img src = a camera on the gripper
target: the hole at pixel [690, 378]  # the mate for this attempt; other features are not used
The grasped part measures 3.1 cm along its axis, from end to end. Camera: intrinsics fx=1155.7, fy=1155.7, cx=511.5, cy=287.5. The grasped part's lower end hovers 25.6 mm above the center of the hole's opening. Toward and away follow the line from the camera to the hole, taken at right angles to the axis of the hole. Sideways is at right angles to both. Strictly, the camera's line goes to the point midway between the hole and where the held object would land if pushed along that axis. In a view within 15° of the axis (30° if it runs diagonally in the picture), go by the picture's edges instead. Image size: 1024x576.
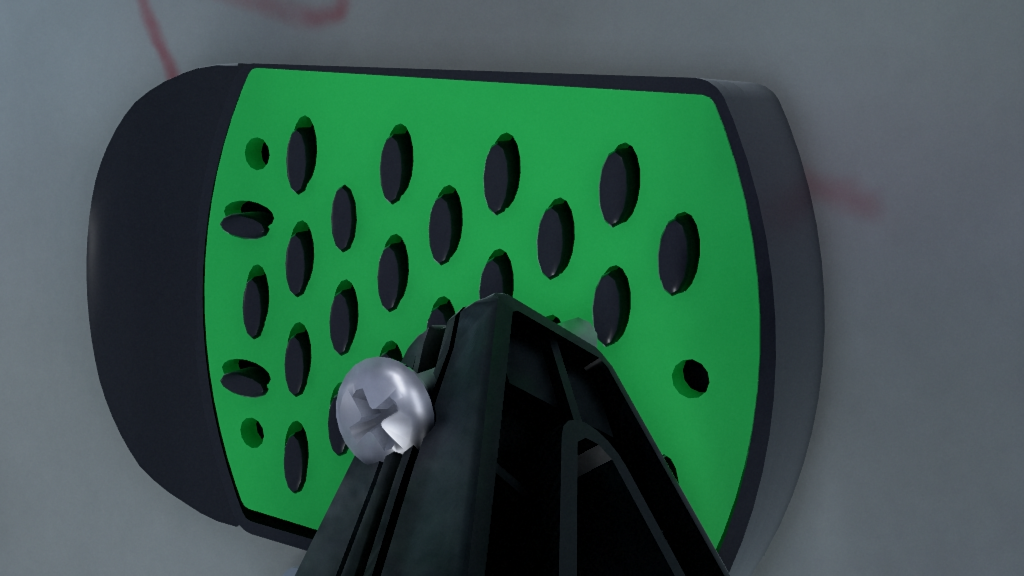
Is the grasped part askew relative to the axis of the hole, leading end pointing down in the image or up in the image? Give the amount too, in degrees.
up, 1 deg
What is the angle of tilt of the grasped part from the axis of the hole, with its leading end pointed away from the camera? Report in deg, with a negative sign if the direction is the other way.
1
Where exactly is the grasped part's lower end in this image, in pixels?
(578, 338)
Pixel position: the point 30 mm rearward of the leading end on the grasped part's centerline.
(380, 416)
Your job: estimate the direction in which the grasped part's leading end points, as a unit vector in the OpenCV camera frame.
[0.49, -0.14, 0.86]
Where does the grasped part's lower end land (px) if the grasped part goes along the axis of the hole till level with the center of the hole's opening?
(686, 300)
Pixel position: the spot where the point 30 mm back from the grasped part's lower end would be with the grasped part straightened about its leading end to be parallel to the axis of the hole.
(374, 410)
